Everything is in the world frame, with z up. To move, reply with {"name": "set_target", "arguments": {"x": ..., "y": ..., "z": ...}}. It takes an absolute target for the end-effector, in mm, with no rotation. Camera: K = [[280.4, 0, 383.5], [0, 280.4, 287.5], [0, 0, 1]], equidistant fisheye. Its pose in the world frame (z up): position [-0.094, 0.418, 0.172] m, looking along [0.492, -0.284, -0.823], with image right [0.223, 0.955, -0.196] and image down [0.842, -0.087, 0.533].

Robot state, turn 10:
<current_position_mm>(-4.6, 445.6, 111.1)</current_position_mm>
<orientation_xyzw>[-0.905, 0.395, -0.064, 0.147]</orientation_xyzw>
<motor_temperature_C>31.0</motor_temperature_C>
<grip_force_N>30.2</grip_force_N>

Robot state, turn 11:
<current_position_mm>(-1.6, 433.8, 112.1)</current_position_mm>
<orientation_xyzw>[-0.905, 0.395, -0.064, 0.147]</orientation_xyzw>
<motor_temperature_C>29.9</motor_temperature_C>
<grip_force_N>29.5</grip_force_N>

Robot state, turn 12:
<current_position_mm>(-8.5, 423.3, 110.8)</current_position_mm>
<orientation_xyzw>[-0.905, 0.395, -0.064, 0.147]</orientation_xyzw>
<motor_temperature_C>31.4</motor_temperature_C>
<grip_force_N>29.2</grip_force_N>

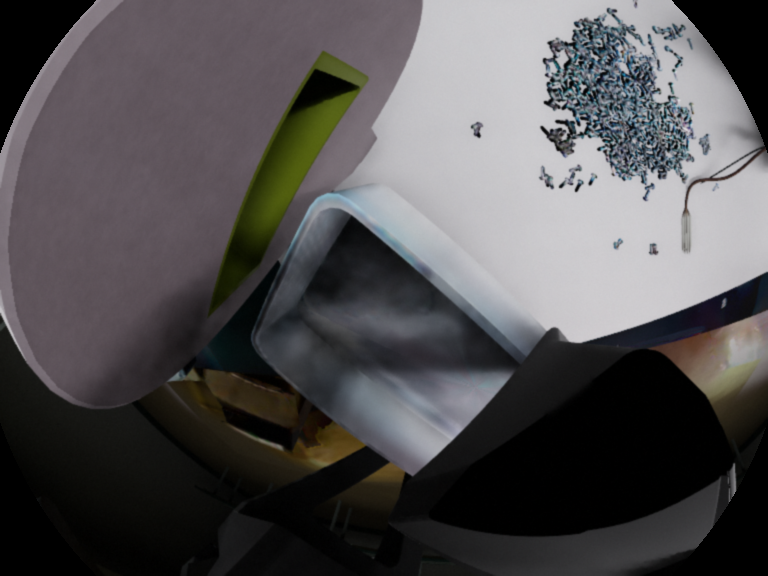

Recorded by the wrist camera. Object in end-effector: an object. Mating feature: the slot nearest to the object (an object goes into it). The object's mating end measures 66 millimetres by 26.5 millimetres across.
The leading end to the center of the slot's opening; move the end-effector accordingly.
{"name": "set_target", "arguments": {"x": -31.1, "y": 428.0, "z": 118.7}}
